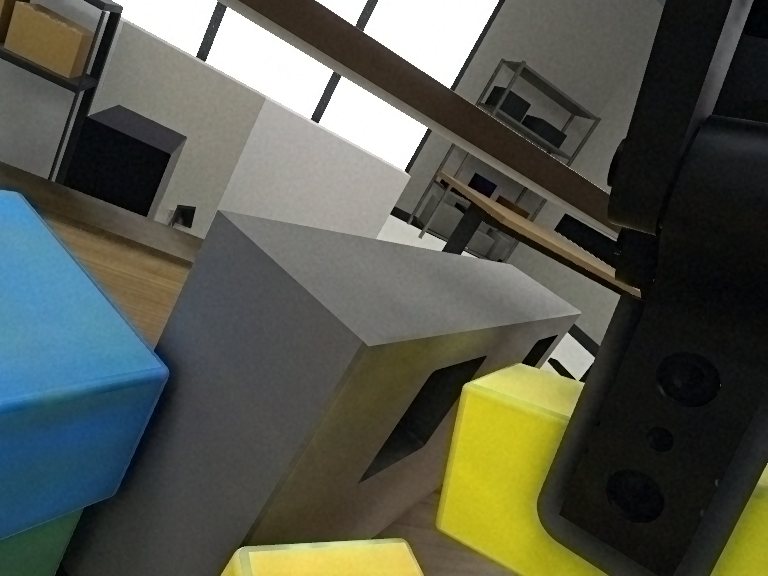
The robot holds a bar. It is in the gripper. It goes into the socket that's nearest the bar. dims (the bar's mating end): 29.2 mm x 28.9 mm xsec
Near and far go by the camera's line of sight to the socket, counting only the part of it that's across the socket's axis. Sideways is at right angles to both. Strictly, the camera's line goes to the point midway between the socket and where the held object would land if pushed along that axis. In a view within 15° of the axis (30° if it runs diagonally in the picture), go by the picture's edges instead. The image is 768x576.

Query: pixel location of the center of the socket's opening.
[427, 414]

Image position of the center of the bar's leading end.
[477, 435]

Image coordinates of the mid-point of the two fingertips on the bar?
[638, 479]

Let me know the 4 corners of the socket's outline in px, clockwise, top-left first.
[432, 371], [488, 354], [423, 446], [356, 485]

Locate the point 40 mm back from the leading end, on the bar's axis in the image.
[701, 527]

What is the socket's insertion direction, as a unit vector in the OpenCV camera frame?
[-0.70, -0.57, 0.44]

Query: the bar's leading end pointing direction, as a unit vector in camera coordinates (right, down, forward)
[-0.81, -0.21, 0.55]

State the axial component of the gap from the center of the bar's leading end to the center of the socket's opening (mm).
11.2 mm

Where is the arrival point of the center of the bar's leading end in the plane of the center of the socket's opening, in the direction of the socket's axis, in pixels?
[437, 399]

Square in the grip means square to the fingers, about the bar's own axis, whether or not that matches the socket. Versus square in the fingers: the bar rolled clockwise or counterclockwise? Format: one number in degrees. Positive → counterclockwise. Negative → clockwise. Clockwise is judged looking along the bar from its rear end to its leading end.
1

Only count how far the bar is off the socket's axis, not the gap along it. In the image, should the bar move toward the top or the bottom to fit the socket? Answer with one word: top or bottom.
bottom

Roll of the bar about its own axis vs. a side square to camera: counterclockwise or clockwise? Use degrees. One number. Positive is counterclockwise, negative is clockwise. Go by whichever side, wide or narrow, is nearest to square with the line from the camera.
23

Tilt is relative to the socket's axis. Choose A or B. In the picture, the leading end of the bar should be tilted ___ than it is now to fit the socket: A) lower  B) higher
B

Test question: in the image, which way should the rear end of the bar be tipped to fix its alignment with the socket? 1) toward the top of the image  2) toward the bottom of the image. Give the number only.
2

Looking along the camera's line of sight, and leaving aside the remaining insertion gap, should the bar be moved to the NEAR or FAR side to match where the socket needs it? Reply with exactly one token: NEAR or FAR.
FAR

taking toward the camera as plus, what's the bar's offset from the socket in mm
+2.3 mm

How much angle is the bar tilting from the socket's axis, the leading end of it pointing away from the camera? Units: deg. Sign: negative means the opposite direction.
12

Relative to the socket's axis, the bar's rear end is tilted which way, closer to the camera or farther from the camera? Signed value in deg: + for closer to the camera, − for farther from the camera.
12

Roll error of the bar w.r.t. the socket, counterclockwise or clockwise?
Counterclockwise

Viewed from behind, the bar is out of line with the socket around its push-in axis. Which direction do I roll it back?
Clockwise
